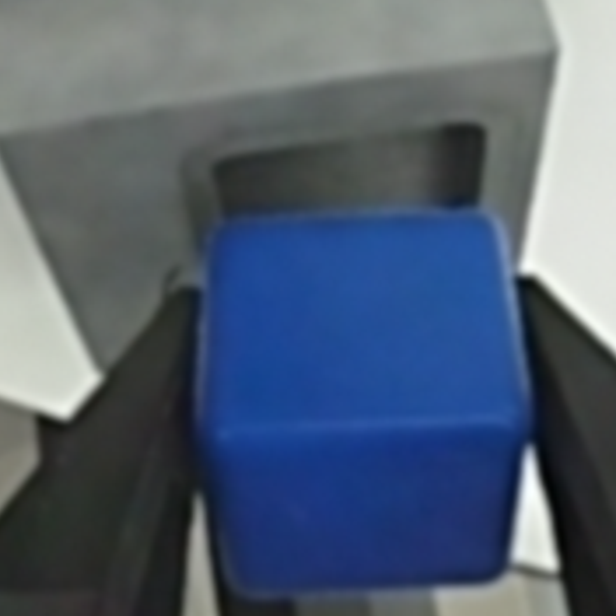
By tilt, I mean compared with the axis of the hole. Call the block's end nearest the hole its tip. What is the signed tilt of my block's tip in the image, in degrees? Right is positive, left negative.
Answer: 5.6°
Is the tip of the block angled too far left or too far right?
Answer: Too far right
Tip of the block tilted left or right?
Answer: Right
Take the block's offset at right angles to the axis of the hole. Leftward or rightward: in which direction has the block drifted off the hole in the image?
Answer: Leftward
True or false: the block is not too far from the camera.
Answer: True
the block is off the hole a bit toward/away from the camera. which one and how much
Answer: toward, 5 mm
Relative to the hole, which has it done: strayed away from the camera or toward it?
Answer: toward
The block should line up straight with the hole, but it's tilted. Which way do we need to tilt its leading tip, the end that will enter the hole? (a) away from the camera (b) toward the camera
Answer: b
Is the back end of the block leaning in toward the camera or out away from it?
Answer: toward
